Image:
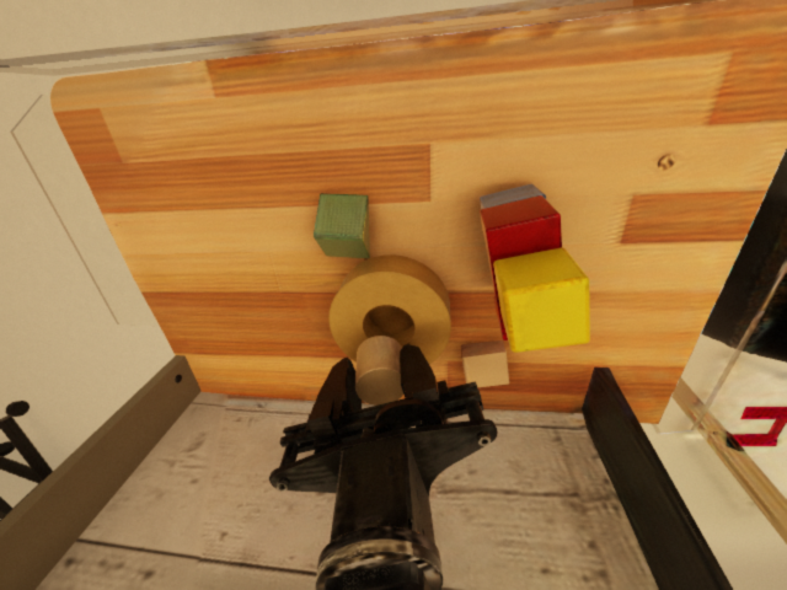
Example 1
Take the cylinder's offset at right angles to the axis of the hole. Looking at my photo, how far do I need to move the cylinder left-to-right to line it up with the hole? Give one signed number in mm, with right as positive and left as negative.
+1.4 mm
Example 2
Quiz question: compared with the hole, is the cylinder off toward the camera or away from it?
Away from it
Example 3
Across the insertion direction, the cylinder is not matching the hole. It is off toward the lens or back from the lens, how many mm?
Back from the lens, 14.9 mm.
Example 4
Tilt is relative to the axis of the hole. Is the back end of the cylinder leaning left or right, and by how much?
Right, 10°
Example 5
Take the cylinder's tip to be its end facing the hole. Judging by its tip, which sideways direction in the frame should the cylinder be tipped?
Right
